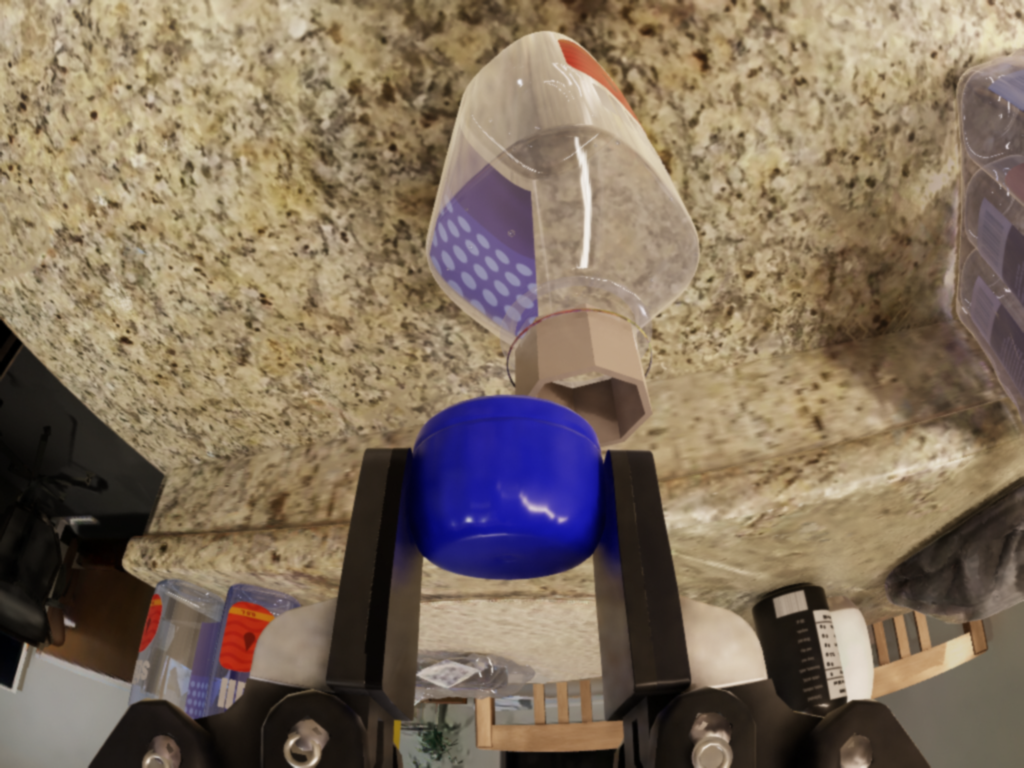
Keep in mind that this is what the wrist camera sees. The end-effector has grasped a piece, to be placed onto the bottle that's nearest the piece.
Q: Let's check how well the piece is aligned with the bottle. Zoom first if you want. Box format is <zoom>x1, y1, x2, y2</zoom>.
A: <zoom>310, 160, 740, 590</zoom>
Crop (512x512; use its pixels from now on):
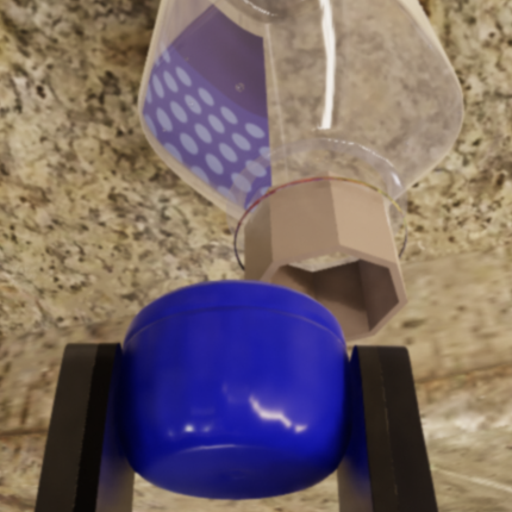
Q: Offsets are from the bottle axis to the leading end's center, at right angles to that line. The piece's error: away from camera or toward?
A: Toward the camera.
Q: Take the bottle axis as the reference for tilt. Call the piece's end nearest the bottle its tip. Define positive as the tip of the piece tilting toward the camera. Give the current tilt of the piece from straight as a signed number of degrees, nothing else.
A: 4.3
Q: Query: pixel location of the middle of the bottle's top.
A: x=328, y=301
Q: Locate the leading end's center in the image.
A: x=234, y=338
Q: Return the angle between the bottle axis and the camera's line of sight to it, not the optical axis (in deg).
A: 52.2
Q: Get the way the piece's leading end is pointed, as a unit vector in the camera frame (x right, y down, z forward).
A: [-0.01, -0.80, 0.60]
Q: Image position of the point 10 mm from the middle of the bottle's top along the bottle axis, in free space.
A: x=333, y=353
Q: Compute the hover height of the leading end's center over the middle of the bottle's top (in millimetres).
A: 10
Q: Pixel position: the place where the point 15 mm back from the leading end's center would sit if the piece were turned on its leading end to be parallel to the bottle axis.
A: x=233, y=432
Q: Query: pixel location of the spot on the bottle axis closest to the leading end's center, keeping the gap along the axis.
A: x=333, y=356
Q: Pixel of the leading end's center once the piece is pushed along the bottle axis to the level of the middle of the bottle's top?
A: x=234, y=283
